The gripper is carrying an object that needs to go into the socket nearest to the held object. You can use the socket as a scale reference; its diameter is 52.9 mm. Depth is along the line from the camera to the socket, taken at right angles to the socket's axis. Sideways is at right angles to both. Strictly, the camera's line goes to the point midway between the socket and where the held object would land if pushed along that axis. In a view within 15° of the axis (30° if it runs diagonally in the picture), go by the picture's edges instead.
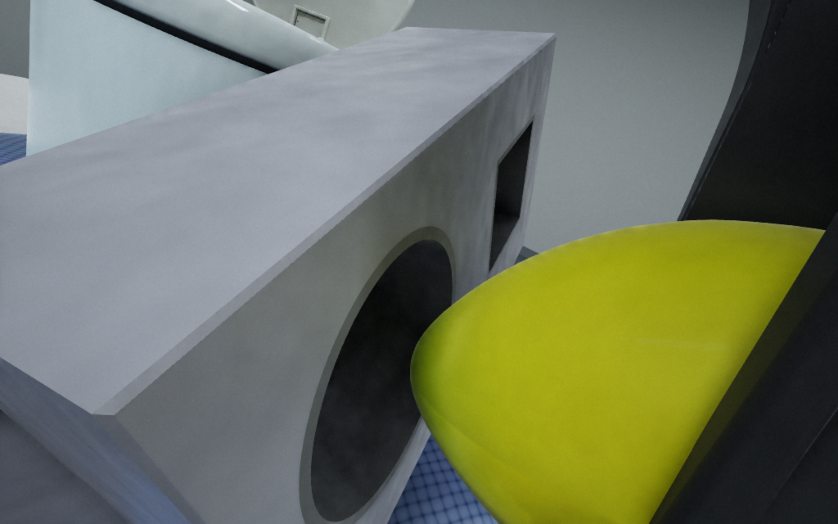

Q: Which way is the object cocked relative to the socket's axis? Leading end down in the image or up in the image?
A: Down
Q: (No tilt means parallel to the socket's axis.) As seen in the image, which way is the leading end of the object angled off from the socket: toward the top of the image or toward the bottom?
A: bottom
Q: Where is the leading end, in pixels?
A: (415, 361)
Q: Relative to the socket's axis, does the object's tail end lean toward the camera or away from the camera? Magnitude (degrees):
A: 5° toward
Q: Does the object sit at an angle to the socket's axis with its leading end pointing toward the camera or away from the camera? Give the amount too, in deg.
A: 5° away
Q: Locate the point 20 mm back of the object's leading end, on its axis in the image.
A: (523, 382)
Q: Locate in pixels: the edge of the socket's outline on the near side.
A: (339, 353)
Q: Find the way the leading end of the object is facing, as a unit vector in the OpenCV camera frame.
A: [-0.91, -0.08, 0.40]
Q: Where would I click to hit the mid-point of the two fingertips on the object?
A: (629, 469)
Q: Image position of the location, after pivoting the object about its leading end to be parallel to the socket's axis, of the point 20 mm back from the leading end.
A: (521, 401)
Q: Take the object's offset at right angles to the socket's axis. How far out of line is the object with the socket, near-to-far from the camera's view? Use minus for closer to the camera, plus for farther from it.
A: -2.1 mm
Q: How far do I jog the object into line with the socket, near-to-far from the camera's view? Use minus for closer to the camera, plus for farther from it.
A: +2.1 mm
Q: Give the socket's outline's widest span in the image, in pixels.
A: 299
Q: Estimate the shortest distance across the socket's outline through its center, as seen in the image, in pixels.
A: 98
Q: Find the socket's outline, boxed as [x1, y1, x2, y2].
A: [310, 239, 452, 521]
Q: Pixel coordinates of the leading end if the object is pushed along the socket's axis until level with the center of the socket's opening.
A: (402, 356)
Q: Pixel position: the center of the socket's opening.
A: (400, 373)
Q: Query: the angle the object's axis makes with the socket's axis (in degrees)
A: 10
